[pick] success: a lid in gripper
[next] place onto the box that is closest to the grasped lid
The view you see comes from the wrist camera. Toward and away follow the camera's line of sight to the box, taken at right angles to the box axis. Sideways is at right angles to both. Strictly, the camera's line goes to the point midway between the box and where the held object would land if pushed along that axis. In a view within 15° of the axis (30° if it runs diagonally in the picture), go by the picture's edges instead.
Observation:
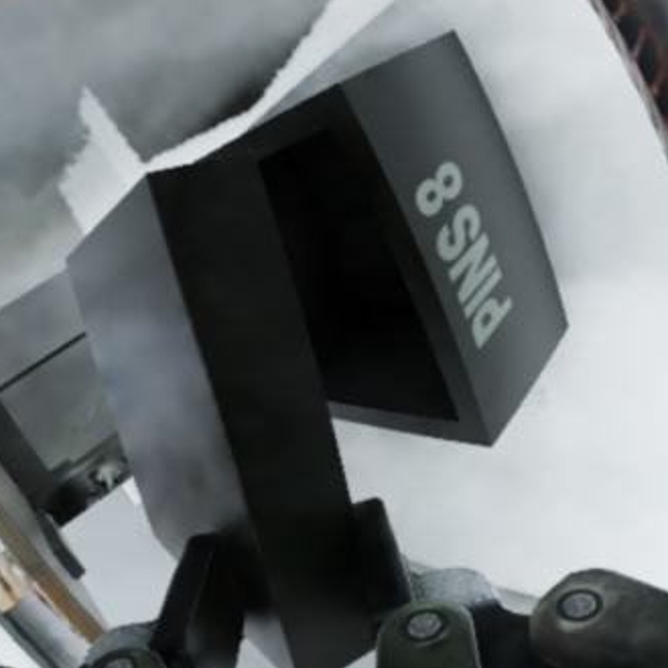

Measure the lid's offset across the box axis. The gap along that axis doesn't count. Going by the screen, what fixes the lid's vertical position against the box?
Bring it higher
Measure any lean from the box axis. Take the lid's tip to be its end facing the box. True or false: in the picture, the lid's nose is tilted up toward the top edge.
False
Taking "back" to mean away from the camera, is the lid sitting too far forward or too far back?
too far forward
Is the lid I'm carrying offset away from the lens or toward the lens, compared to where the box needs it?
It's offset toward the lens.
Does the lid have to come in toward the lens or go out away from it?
out
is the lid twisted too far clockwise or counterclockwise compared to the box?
counterclockwise
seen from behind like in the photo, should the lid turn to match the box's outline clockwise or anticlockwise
clockwise
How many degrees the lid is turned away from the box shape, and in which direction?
3° counterclockwise
